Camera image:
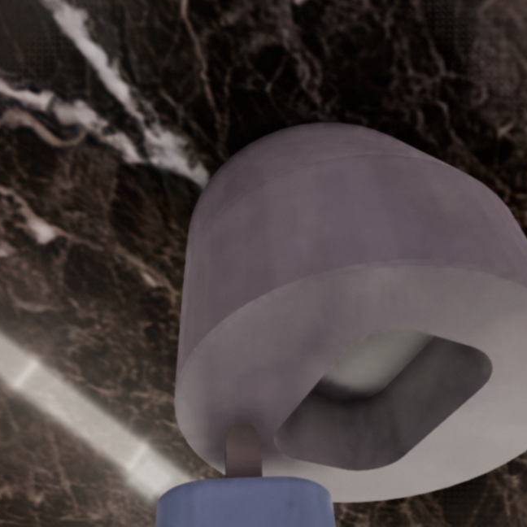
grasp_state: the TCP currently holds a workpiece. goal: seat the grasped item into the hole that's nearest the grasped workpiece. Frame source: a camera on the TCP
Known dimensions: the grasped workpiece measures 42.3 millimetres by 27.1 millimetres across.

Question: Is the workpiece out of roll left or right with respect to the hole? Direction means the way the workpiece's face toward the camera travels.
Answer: Left

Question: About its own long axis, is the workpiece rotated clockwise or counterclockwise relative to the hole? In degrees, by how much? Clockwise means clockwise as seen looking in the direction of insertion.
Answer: Counterclockwise, 25 degrees

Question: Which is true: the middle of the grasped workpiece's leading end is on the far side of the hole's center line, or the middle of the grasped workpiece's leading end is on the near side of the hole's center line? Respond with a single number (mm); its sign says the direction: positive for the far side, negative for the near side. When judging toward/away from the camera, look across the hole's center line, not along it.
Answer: 1.7

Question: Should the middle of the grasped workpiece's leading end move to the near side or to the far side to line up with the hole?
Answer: Near side

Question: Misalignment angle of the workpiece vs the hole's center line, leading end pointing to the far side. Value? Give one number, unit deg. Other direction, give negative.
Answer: -3

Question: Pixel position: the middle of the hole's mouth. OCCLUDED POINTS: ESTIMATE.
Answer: [377, 408]

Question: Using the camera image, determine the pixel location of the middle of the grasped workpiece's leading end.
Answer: [243, 443]

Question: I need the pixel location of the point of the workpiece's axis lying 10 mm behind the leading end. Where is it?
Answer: [244, 496]

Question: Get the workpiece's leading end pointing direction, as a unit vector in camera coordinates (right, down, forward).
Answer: [-0.04, -0.66, 0.75]

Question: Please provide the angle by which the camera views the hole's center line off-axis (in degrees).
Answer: 58 degrees

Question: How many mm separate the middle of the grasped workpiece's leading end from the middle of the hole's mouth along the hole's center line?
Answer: 3.3 mm

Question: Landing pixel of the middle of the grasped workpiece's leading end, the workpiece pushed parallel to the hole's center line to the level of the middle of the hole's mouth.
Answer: [242, 427]

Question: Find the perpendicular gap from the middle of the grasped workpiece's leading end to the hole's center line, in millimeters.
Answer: 26.1 mm
